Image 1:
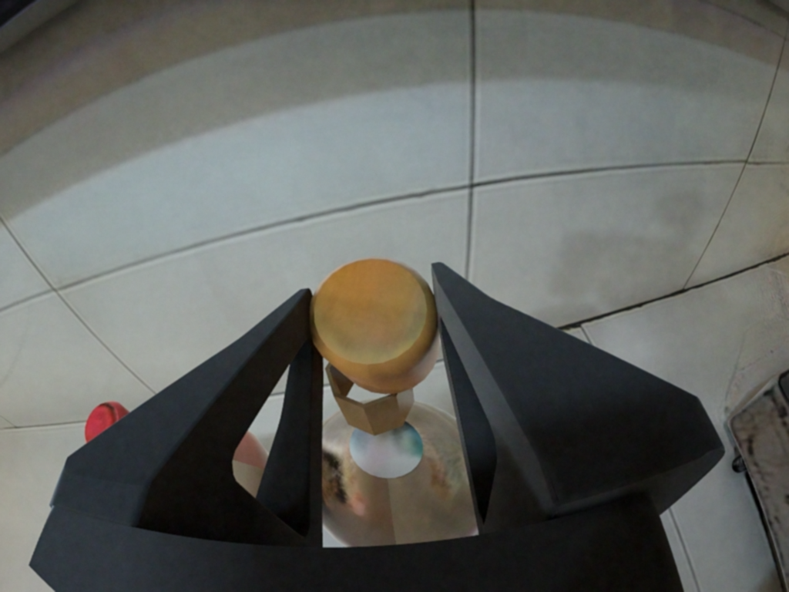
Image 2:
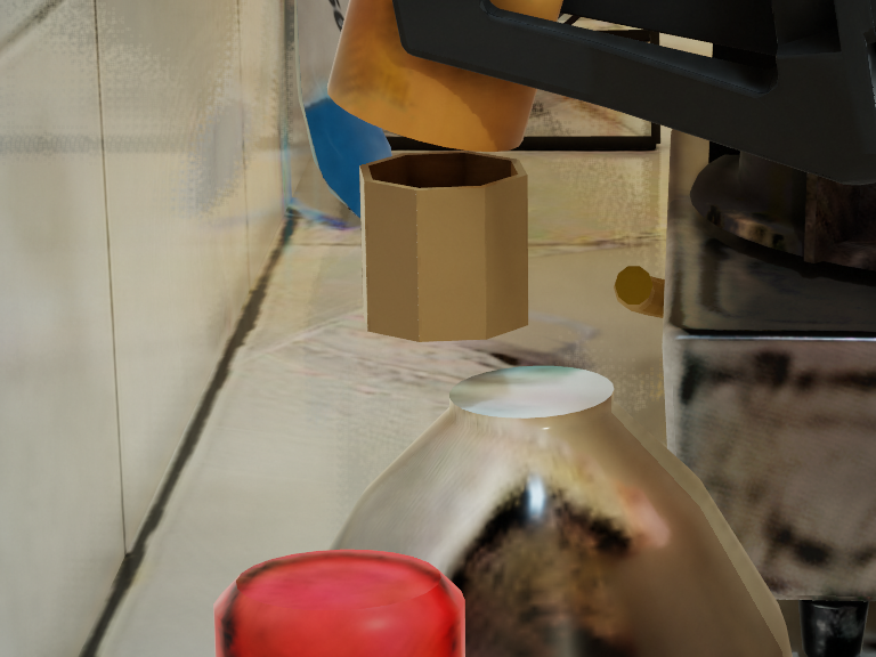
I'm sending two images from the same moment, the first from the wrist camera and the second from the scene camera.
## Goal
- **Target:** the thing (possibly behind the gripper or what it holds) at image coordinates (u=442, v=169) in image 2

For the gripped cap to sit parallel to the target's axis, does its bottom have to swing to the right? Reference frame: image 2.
Yes
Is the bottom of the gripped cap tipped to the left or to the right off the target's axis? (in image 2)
Left
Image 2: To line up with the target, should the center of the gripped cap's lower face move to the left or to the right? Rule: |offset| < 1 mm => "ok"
Right
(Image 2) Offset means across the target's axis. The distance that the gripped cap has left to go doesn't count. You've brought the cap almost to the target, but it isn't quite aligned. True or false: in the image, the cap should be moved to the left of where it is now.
False
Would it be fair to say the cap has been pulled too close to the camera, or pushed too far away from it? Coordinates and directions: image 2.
pushed
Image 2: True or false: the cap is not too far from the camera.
False
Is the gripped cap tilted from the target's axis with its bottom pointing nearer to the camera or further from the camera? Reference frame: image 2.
Further
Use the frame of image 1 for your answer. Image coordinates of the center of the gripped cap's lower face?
[386, 342]
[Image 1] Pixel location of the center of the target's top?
[366, 368]
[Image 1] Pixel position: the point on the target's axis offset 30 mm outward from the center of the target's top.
[350, 312]
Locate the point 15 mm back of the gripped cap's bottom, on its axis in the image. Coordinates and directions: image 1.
[381, 326]
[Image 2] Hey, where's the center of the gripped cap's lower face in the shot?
[425, 113]
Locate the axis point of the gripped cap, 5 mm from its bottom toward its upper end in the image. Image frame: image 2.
[433, 85]
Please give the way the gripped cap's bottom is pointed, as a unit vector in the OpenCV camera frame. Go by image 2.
[-0.26, 0.90, 0.34]
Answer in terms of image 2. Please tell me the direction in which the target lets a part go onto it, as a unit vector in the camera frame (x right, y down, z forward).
[0.02, 0.96, 0.29]
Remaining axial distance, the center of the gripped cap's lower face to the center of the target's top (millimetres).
8 mm
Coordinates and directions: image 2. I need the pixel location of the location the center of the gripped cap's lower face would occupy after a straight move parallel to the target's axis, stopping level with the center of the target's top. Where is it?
[425, 158]
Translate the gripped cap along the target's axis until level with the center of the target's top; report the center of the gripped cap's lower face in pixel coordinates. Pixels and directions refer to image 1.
[389, 355]
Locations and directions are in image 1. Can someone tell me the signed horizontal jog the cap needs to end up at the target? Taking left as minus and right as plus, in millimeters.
-8 mm
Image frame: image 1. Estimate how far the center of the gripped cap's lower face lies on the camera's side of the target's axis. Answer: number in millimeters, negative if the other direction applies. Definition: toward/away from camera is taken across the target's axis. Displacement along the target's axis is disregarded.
-3
